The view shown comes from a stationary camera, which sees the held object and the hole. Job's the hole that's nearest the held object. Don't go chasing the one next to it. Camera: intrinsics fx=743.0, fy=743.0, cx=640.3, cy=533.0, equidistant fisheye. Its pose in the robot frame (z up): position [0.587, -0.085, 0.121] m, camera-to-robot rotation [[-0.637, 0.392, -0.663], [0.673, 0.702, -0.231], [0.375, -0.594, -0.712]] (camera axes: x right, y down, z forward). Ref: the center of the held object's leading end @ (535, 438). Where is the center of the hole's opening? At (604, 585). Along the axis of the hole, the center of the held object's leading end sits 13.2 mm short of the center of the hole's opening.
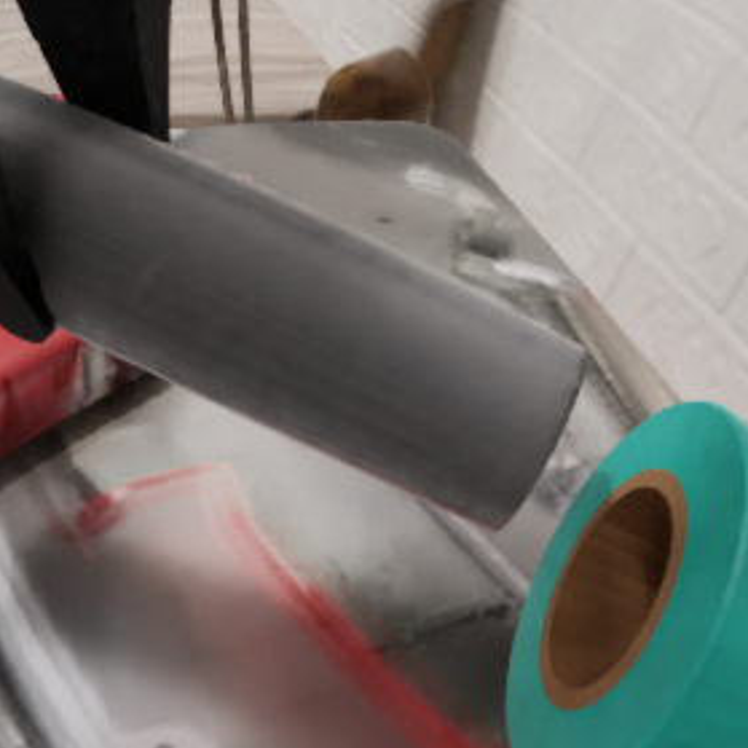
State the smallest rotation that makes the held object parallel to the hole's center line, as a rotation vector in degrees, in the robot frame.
[-3, -2, 2]
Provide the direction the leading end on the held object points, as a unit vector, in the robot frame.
[-0.62, 0.76, -0.18]
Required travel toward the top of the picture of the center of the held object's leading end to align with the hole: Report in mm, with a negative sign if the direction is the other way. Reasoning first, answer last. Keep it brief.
Leading end at (535, 438), hole at (604, 585)
Gap along the axis ≈ 13.2 mm
Pushed straight in, it lands at (626, 486)
Its miss has a component of 98.6 px toward the top of the picture
Scale that way ≈ 8.4 px/mm
Offset = 98.6 / 8.4 = 11.7 mm
So: -11.7
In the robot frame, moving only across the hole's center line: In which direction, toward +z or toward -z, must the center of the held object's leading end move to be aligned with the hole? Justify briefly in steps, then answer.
Move toward the bottom of the picture ≈ 11.7 mm, along [0.64, 0.34, -0.69]
Move away from the viewer ≈ -7.4 mm, along [-0.42, -0.60, -0.68]
z: 11.7 × -0.69 + -7.4 × -0.68 = -3.0 mm
So: -z
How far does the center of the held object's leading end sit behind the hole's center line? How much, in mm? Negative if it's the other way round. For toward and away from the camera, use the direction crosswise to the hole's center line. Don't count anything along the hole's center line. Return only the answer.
7.4
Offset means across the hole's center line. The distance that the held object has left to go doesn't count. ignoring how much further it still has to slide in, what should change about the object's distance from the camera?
make it closer
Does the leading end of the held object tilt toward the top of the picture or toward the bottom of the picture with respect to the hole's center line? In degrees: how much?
1 degree up
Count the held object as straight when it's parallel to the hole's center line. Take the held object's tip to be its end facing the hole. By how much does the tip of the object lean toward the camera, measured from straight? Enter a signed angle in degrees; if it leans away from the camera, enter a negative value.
4°
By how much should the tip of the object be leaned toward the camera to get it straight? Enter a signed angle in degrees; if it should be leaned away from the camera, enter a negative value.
-4°
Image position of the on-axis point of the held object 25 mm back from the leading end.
(343, 344)
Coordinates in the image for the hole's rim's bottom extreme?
(557, 682)
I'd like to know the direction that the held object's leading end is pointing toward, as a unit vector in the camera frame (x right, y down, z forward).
[0.84, 0.40, 0.37]
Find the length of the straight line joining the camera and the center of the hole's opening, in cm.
8.5 cm
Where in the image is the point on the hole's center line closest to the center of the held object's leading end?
(504, 539)
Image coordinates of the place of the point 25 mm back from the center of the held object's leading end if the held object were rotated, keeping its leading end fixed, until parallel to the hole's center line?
(344, 339)
